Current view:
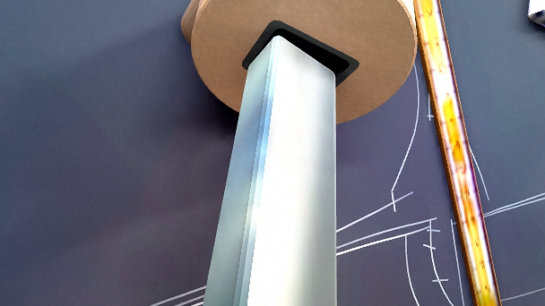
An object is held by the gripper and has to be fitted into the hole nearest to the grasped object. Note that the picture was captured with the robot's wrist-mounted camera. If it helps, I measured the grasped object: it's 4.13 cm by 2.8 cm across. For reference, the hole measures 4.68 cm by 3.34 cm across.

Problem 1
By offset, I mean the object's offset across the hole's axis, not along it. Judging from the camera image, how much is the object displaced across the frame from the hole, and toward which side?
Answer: 3.9 mm toward the left
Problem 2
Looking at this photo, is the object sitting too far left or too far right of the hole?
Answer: It's sitting too far left.
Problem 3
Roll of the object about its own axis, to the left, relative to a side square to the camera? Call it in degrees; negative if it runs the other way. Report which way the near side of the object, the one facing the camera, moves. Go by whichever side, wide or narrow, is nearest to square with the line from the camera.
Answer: -34.2
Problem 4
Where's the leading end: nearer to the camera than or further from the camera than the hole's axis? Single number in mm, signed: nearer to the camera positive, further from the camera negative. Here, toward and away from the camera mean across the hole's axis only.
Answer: 2.2
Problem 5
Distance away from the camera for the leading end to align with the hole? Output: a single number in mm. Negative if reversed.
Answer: 2.2
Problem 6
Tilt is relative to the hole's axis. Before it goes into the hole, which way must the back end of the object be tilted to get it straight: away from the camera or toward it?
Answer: The back end must be tilted 7.7° away from the camera.
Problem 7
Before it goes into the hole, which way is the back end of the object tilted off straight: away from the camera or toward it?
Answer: The back end is tilted 7.7° toward the camera.
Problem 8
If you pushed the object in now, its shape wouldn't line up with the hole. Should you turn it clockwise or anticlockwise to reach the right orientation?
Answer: Turn it anticlockwise.
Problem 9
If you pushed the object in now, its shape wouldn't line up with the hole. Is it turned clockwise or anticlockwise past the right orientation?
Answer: It's turned clockwise past it.
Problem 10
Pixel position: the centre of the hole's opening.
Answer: [299, 64]
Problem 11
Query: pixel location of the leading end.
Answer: [291, 69]
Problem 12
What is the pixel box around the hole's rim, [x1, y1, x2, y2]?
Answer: [248, 25, 352, 96]
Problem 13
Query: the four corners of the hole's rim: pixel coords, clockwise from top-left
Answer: [278, 25], [352, 63], [316, 96], [248, 66]
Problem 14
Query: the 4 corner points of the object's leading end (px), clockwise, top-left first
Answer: [277, 32], [335, 72], [303, 100], [248, 66]
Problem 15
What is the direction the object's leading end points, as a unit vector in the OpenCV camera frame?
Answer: [0.12, -0.81, 0.57]
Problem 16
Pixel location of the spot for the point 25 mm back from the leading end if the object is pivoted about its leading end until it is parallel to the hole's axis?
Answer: [288, 105]
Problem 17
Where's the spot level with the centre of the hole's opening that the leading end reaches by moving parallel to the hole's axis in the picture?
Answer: [292, 61]
